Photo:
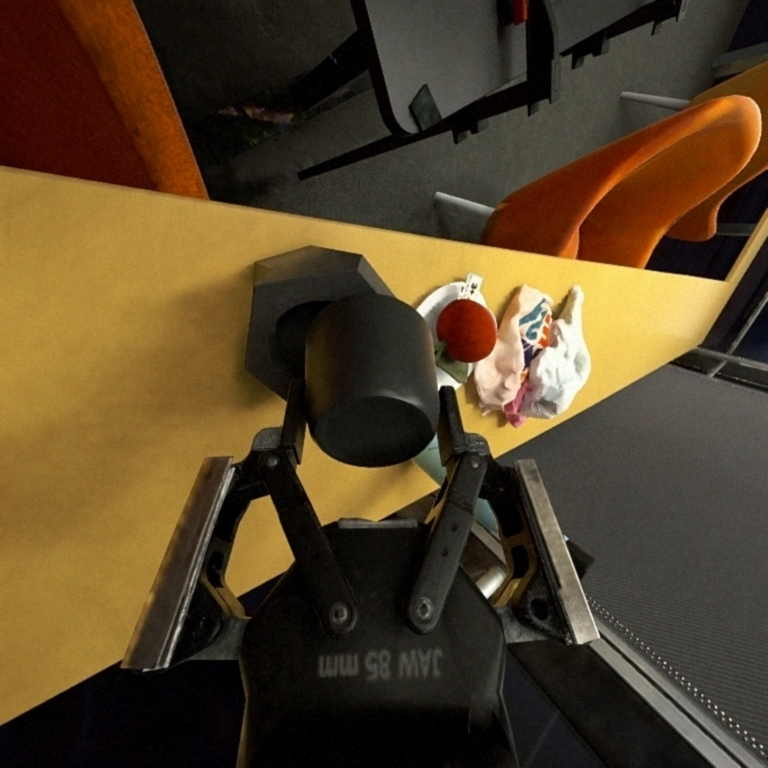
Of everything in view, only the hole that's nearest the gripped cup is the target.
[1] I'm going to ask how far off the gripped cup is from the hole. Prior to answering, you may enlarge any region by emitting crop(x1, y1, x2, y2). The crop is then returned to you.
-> crop(200, 140, 560, 500)
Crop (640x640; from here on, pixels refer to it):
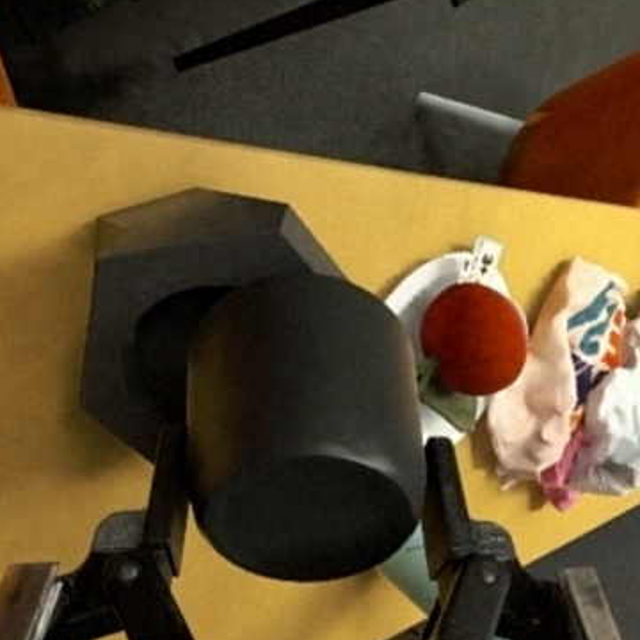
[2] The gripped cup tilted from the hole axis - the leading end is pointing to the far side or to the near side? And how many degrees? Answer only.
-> Near side, 6 degrees
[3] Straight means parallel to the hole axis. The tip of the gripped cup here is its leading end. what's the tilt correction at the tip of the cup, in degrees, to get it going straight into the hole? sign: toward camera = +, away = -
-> -6°
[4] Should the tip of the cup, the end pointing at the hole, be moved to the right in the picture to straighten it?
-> Yes
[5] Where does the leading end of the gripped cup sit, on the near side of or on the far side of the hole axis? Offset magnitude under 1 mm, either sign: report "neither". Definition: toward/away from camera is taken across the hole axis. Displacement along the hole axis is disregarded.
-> Near side
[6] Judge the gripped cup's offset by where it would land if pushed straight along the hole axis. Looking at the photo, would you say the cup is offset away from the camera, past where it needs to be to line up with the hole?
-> No
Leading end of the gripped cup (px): [302, 374]
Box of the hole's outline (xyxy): [122, 285, 336, 466]
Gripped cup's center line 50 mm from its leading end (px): [305, 475]
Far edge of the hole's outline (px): [217, 466]
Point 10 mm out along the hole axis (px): [226, 400]
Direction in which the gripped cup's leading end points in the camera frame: [-0.05, -0.67, 0.74]
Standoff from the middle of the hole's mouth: 8.2 mm
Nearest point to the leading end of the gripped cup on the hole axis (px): [227, 397]
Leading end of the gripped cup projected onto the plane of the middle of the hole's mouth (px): [303, 364]
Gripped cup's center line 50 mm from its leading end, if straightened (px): [295, 460]
